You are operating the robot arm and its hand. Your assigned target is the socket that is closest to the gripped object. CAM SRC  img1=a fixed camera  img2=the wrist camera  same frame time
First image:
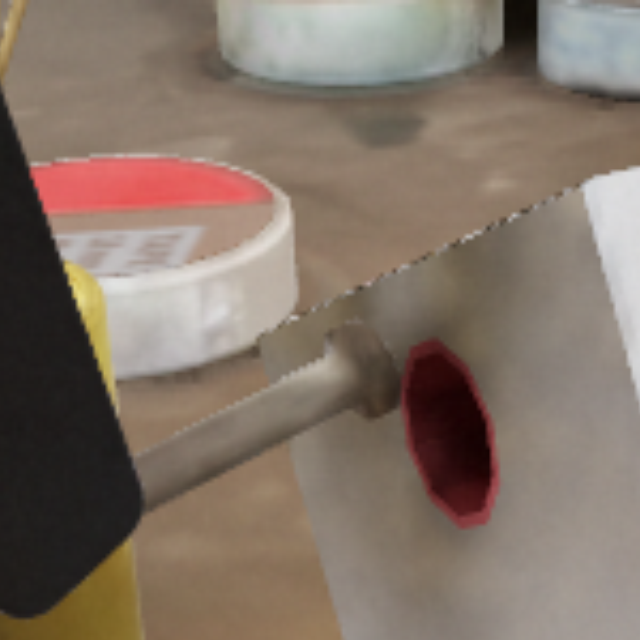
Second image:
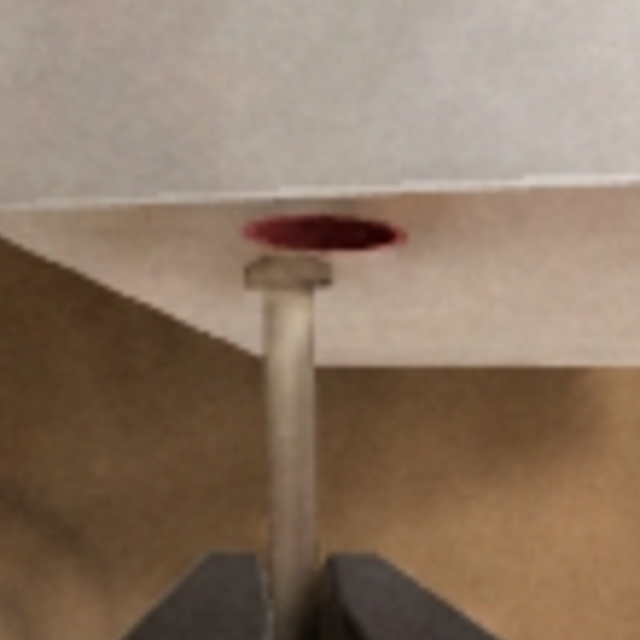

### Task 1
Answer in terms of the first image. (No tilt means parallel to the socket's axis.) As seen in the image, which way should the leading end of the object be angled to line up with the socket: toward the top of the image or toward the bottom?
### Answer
bottom

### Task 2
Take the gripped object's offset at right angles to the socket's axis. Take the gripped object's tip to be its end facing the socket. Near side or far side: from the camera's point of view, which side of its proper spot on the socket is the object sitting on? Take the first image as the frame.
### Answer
Far side

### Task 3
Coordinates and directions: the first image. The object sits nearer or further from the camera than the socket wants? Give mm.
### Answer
Further, 1.0 mm.

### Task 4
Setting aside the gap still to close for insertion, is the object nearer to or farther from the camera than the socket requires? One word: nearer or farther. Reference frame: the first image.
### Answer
farther

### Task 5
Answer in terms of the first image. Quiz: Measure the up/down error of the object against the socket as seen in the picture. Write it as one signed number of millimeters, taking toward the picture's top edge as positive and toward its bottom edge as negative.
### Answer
+6.0 mm
